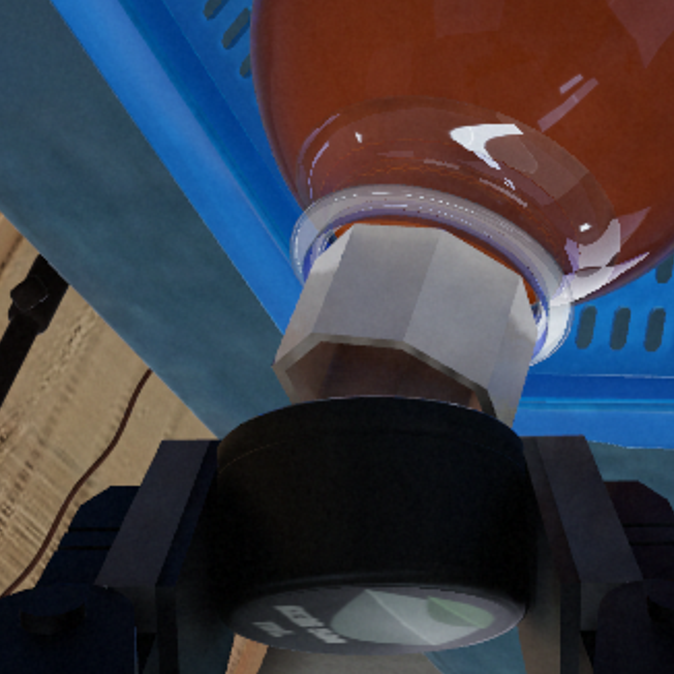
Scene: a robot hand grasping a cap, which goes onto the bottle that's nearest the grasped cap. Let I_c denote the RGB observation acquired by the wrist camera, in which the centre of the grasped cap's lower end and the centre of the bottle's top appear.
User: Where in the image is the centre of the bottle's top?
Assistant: [388, 405]
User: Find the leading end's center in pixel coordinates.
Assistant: [370, 451]
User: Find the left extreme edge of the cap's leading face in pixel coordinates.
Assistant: [216, 447]
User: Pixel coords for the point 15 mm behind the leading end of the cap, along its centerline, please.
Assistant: [372, 601]
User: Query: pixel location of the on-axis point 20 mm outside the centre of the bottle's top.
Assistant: [327, 580]
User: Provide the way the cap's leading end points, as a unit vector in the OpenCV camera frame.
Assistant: [-0.01, -0.87, 0.49]
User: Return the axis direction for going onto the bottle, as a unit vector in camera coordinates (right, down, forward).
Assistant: [0.30, -0.76, 0.58]
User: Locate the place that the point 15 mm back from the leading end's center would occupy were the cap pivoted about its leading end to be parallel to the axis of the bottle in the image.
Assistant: [323, 586]
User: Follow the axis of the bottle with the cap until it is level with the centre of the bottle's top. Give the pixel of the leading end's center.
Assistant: [386, 404]
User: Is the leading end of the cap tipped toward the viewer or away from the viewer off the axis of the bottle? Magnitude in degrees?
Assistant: Toward, 6°
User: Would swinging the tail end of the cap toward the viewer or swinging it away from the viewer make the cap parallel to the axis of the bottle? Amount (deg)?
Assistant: Toward, 6°
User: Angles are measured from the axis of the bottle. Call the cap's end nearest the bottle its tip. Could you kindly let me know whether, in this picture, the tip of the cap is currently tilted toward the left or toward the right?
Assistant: The tip is tilted toward the left.
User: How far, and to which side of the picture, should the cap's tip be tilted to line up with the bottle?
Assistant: 19° to the right
